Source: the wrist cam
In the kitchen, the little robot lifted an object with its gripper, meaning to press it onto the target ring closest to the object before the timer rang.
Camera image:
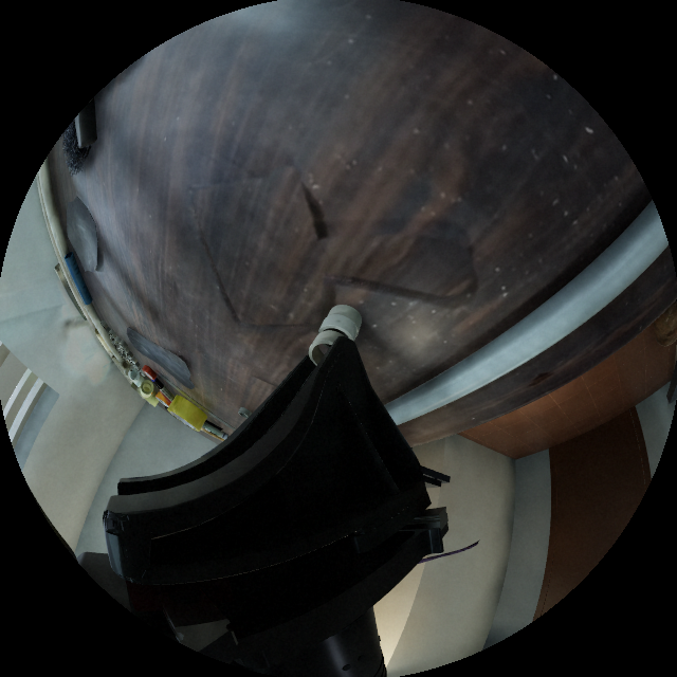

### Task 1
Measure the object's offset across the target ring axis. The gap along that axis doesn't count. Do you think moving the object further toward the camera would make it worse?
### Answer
No
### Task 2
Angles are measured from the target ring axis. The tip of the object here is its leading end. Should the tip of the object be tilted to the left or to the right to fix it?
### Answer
The tip should be tilted to the left.
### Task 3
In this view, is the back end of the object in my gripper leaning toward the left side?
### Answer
Yes
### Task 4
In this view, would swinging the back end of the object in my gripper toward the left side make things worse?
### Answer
Yes
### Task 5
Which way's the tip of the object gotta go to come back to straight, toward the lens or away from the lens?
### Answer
Toward
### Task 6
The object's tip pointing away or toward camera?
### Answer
away
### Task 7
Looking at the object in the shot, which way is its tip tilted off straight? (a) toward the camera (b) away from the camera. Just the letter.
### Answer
b
